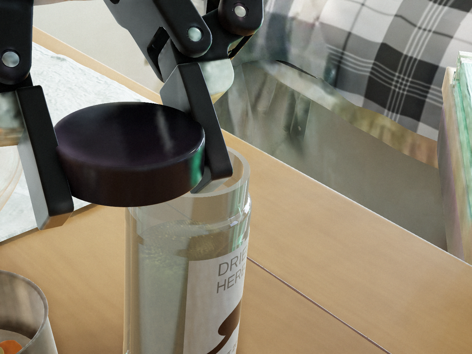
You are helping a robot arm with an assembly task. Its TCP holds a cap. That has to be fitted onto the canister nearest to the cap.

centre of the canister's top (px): (190,165)
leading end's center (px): (129,168)
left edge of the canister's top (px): (129,163)
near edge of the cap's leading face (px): (124,207)
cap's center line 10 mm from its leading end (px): (128,138)
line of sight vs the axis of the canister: 61 degrees
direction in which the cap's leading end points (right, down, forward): [-0.05, 0.87, 0.49]
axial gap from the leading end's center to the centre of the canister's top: 0.007 m
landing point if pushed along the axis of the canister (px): (129,189)
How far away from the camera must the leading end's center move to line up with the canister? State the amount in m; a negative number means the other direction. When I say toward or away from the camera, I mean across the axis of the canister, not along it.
+0.016
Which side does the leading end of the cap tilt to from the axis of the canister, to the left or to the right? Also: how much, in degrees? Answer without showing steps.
right, 2 degrees
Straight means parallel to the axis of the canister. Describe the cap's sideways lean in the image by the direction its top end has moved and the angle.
Left, 2°
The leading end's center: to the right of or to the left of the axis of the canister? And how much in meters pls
left, 0.019 m
